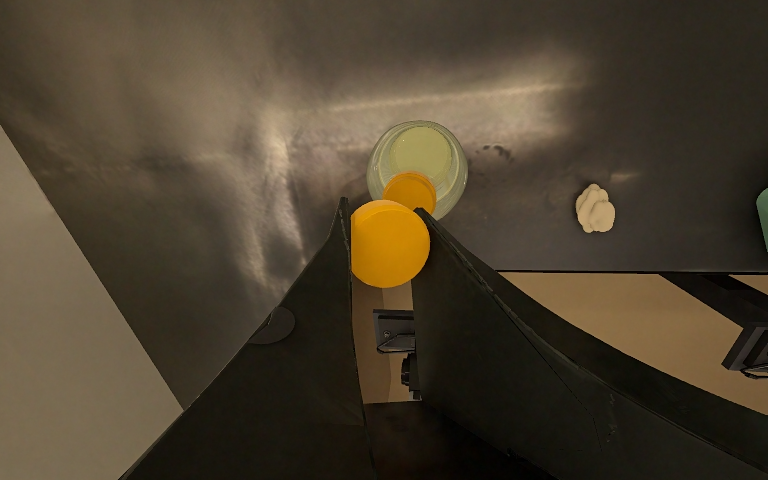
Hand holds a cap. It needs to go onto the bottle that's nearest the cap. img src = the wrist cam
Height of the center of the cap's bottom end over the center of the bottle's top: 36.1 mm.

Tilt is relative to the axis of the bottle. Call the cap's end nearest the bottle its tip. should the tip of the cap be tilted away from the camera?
no

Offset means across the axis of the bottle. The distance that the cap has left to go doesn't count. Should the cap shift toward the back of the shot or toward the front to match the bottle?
Toward the front

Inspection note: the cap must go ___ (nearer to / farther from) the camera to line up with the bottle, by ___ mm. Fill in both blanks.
Nearer to, 6.9 mm

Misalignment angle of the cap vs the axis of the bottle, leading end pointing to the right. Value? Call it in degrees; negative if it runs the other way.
-17

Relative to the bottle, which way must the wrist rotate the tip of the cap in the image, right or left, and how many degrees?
Right, 17 degrees
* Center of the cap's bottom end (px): (381, 238)
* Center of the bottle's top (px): (407, 204)
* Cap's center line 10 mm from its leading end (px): (386, 245)
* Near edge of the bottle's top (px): (416, 180)
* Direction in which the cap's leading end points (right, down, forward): [-0.20, -0.28, 0.94]
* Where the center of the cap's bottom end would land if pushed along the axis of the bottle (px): (392, 211)
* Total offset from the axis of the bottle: 9.7 mm
